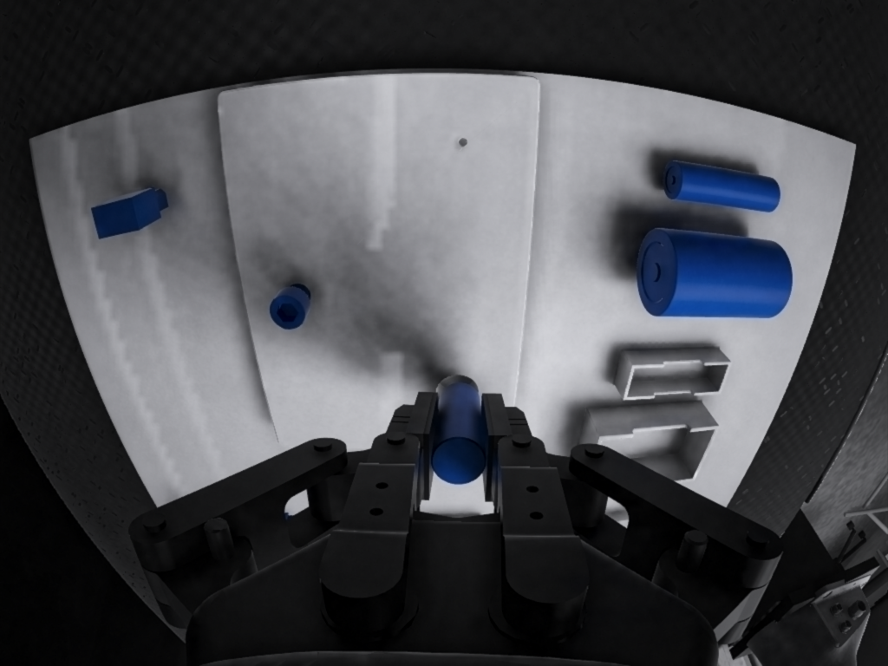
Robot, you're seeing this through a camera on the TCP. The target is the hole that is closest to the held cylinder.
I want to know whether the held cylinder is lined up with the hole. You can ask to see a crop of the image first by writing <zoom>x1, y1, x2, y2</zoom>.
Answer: <zoom>340, 320, 570, 550</zoom>
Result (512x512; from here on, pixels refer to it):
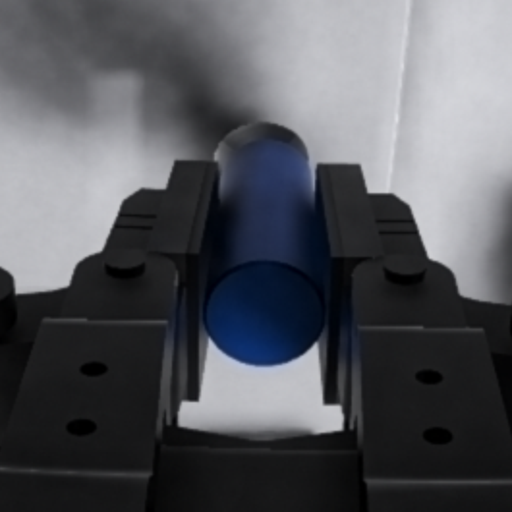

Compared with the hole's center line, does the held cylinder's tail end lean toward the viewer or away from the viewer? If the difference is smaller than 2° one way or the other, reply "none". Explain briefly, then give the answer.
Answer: If it were straight, the held cylinder would be seen about 38° from end-on
It's seen about 21° from end-on
Its tail end leans 38 - 21 = 17° toward the viewer, so its leading end points away from the viewer
=> toward

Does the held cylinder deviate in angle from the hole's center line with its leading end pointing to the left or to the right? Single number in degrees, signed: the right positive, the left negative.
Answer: 2

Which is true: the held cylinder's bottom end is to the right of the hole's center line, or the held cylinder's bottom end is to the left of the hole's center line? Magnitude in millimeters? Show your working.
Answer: Leading end at [266, 182], hole at [261, 161]
Gap along the axis ≈ 6.2 mm
Pushed straight in, it lands at [265, 161]
Its miss has a component of 3.8 px to the right
Scale that way ≈ 5.54 px/mm
Offset = 3.8 / 5.54 = 0.7 mm
=> right, 0.7 mm
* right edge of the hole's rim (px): [307, 157]
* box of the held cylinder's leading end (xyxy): [221, 138, 312, 223]
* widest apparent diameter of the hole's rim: 93 px
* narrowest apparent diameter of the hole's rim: 74 px
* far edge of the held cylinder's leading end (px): [269, 224]
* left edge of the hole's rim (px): [214, 165]
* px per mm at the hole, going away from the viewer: 4.4
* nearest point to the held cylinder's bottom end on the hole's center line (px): [262, 182]
